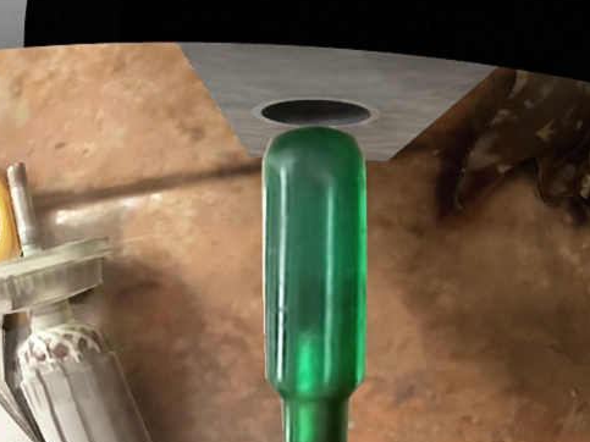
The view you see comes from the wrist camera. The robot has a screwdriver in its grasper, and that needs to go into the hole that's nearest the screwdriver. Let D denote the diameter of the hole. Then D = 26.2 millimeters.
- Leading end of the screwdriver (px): [313, 128]
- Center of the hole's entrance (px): [315, 114]
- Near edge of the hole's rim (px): [316, 99]
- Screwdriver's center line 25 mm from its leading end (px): [314, 236]
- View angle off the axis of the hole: 76.2 degrees
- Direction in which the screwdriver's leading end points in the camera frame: [0.00, -1.00, 0.06]
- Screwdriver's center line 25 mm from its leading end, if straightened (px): [311, 236]
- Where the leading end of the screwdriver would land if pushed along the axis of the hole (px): [313, 111]
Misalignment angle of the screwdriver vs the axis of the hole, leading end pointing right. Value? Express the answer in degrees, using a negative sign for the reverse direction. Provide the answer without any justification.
-1.7
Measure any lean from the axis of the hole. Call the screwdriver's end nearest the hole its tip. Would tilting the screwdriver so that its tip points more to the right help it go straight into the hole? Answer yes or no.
yes
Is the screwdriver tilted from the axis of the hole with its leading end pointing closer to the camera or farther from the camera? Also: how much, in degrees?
1.4 degrees farther
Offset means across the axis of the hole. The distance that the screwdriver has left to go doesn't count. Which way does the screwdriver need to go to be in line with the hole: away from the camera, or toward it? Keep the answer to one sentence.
It needs to go away from the camera.
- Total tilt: 2.2 degrees
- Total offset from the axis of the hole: 2.8 mm
